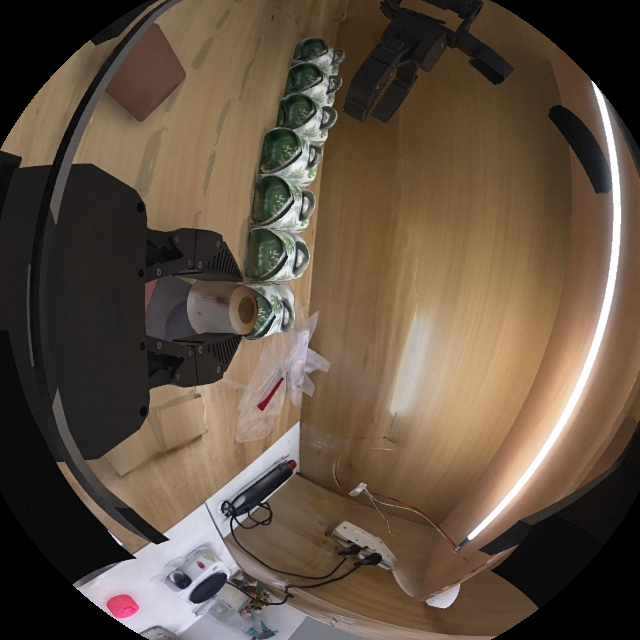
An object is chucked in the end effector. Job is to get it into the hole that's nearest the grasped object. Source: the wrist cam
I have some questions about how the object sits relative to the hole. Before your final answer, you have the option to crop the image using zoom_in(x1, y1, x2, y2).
zoom_in(90, 220, 280, 410)
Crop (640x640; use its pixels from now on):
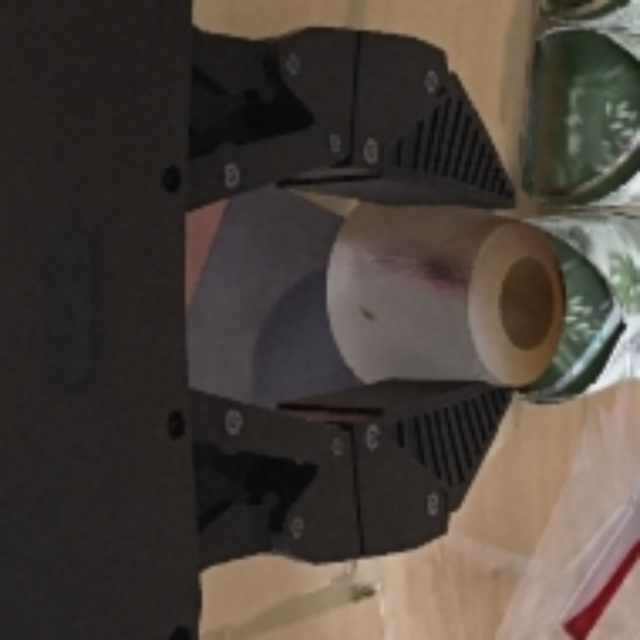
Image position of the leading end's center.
(398, 290)
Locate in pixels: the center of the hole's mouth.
(335, 362)
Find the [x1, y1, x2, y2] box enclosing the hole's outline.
[251, 265, 410, 456]
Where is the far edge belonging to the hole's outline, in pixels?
(403, 386)
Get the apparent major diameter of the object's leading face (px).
204 px
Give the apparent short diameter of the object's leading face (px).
140 px
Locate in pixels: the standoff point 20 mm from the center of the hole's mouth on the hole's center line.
(374, 381)
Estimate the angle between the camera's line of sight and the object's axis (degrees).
45°
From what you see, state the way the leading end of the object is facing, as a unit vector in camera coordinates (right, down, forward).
[-0.94, -0.03, 0.33]
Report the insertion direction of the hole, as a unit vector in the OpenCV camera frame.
[-0.87, -0.22, 0.44]
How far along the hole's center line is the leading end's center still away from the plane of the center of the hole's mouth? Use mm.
21 mm
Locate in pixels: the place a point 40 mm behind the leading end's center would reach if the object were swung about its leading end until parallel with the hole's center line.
(500, 322)
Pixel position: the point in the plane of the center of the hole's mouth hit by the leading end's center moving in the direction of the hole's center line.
(355, 275)
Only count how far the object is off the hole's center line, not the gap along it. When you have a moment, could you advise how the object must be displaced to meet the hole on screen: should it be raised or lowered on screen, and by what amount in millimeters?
Lowered, 25 mm
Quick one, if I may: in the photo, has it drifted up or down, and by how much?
Up, 25 mm
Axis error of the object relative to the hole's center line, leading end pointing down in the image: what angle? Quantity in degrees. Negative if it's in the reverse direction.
13
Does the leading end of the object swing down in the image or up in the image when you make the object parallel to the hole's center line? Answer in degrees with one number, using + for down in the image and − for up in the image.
-13
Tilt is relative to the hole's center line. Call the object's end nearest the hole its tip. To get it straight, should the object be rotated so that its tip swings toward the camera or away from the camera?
Away from the camera
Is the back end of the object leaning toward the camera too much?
No
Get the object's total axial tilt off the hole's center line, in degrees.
14°
